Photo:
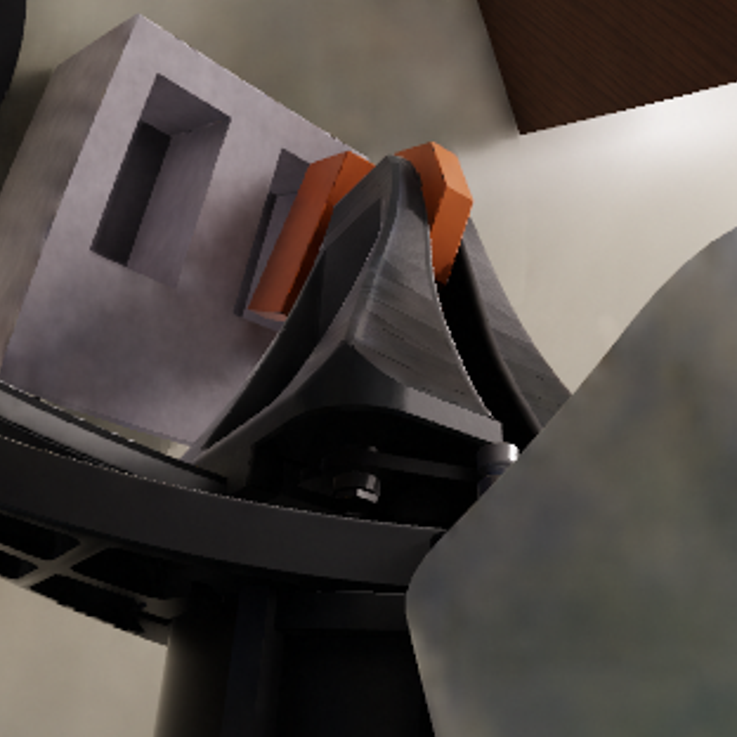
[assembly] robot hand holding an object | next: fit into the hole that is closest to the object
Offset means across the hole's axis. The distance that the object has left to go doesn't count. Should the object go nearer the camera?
Yes
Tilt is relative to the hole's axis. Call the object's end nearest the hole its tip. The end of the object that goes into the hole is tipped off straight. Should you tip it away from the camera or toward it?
toward
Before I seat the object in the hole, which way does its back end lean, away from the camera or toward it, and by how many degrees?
Toward the camera, by 15 degrees.
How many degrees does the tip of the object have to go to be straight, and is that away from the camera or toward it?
15°, toward the camera
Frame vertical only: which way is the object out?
Toward the bottom
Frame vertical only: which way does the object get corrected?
Toward the top
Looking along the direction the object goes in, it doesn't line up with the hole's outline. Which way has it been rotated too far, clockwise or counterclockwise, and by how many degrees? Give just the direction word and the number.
clockwise 5
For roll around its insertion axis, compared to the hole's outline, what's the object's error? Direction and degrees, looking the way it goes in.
Clockwise 5°
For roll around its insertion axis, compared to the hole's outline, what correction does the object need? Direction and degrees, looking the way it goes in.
Counterclockwise 5°
